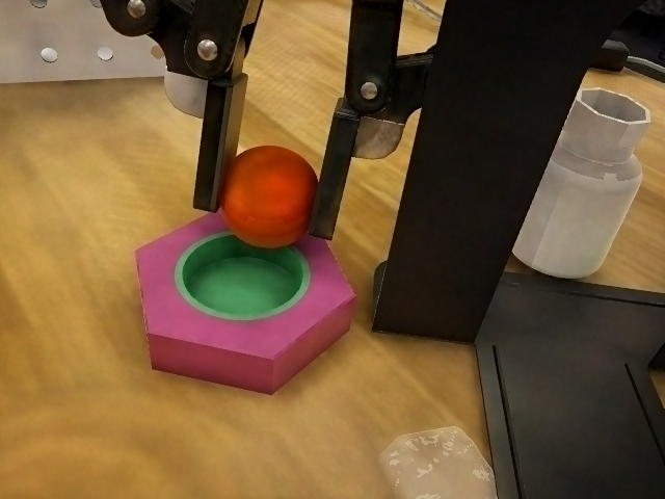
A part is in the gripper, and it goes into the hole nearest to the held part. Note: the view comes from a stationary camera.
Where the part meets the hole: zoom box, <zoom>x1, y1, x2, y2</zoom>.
<zoom>130, 80, 410, 360</zoom>
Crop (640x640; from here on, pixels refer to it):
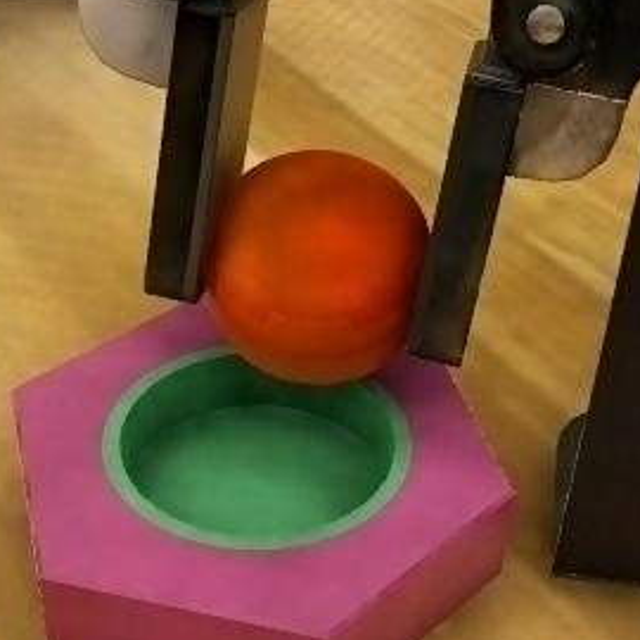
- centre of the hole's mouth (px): (259, 437)
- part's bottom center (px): (319, 287)
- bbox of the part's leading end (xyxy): [209, 194, 428, 386]
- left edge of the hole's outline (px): (120, 433)
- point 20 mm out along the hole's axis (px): (261, 313)
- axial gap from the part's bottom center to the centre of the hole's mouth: 11.1 mm
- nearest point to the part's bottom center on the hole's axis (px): (260, 370)
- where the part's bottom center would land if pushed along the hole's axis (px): (316, 351)
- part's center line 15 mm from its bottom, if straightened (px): (324, 191)
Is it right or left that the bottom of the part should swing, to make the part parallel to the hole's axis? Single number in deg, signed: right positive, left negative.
-2
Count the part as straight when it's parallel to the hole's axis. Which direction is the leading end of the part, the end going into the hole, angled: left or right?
right
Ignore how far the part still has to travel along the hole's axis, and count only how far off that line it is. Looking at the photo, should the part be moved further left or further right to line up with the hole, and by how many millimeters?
Further left, 7.2 mm
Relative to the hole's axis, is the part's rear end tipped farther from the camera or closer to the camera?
closer
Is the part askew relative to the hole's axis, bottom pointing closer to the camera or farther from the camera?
farther
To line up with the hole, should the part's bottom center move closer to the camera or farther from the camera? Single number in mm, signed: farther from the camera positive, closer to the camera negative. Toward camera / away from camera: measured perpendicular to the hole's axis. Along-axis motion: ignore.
-18.3
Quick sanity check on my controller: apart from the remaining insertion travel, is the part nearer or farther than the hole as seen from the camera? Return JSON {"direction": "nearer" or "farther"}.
{"direction": "farther"}
